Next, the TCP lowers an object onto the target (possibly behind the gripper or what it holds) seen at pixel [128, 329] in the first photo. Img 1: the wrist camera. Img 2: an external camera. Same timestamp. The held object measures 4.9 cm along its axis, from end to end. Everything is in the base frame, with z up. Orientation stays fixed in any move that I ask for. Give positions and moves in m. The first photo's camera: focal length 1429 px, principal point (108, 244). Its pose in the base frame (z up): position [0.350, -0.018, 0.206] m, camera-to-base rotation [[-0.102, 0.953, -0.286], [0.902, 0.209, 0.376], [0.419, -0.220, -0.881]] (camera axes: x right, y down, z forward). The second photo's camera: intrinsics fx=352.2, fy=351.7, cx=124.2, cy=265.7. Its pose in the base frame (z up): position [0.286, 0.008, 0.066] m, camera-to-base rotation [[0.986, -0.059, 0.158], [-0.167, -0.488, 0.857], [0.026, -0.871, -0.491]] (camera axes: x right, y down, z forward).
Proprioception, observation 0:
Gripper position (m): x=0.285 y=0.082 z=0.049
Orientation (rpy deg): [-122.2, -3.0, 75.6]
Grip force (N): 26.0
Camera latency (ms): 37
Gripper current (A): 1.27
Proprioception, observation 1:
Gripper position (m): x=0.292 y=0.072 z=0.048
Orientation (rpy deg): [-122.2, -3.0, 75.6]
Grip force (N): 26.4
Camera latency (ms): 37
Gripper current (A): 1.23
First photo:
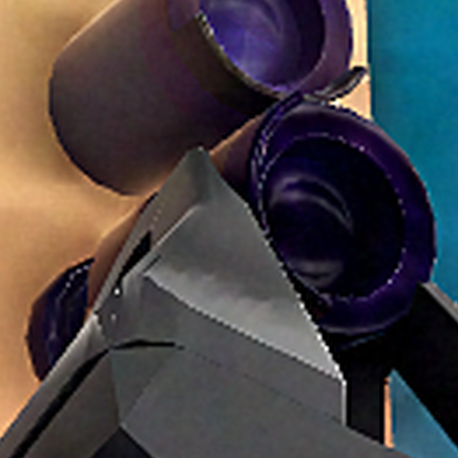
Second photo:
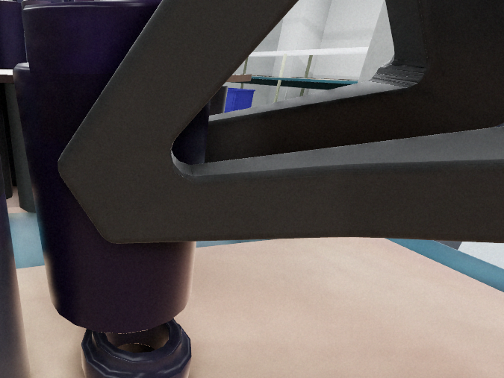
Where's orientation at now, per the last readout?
[-122.2, -3.0, 75.6]

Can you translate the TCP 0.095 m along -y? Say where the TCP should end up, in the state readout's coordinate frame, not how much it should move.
x=0.292 y=-0.023 z=0.048

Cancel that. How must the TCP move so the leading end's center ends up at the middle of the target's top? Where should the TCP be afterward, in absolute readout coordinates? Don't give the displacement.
x=0.295 y=0.068 z=0.039

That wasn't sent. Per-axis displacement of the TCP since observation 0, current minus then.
x=0.007 y=-0.010 z=-0.001
